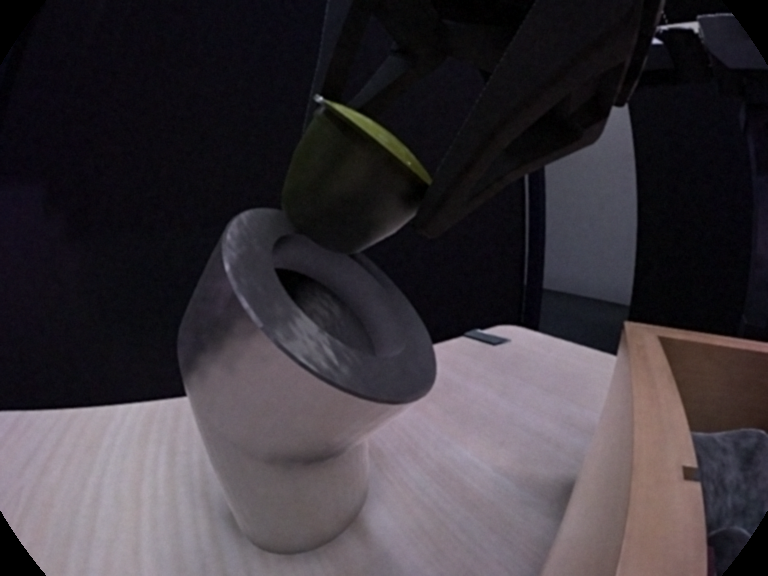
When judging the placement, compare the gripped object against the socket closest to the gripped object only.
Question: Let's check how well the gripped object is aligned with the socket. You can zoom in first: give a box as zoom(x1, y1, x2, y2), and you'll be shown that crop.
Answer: zoom(170, 70, 530, 430)
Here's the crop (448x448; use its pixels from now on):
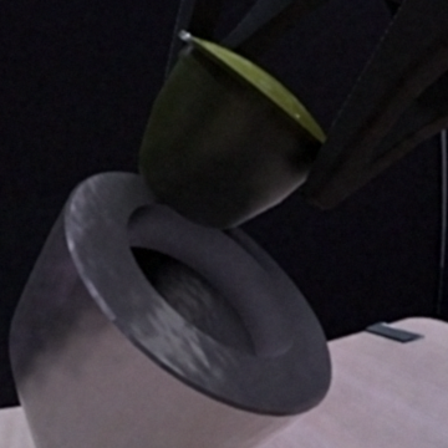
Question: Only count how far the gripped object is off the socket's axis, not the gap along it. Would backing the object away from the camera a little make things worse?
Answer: Yes
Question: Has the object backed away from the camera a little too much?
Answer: Yes
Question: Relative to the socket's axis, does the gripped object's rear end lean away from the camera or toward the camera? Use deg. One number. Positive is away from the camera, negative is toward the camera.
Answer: 0.9
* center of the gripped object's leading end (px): x=181, y=196
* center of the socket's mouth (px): x=217, y=272
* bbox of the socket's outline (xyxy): [126, 203, 295, 357]
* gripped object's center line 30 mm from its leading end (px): x=252, y=110
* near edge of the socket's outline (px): x=193, y=326
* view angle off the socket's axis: 65.2°
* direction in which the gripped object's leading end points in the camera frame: [-0.65, 0.69, 0.32]
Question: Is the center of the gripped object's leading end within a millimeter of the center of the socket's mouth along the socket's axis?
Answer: yes
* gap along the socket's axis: 0.3 mm
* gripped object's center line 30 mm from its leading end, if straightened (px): x=251, y=109
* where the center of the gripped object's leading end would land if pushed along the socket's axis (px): x=180, y=197
